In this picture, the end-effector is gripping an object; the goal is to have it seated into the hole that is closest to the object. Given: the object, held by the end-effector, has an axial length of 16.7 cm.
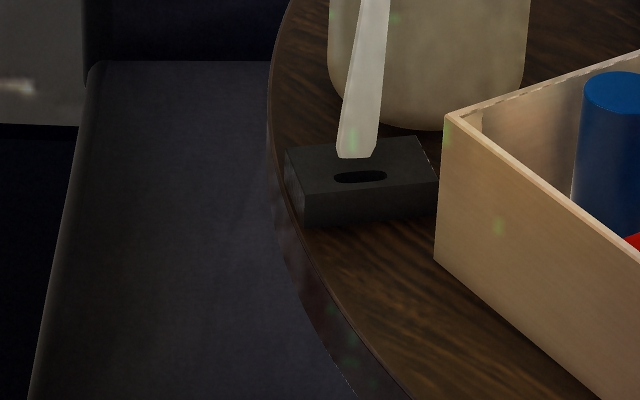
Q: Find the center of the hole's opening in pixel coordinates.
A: (360, 176)
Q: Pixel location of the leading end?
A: (354, 156)
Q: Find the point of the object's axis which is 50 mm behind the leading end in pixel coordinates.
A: (370, 37)
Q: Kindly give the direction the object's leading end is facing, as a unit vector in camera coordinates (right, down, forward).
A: [-0.10, 0.82, 0.57]
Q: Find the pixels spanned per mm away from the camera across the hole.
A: 1.5
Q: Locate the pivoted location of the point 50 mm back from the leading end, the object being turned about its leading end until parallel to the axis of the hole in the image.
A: (360, 35)
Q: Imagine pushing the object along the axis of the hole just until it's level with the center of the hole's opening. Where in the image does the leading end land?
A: (353, 177)
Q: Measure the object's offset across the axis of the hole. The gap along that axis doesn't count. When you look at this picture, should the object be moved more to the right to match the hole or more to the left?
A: right
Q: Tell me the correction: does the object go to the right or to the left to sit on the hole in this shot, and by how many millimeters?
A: To the right, 3 millimeters
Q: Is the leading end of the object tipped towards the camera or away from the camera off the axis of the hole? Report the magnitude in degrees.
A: away, 0.7°
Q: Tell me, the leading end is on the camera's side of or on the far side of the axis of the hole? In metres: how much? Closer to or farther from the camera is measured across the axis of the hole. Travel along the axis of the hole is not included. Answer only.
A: camera's side, 0.001 m
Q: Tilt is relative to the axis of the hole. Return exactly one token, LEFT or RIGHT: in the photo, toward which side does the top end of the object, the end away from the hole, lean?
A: RIGHT
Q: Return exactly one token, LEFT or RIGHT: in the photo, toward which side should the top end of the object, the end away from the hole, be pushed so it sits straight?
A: LEFT
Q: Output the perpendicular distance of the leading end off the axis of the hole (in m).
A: 0.003 m
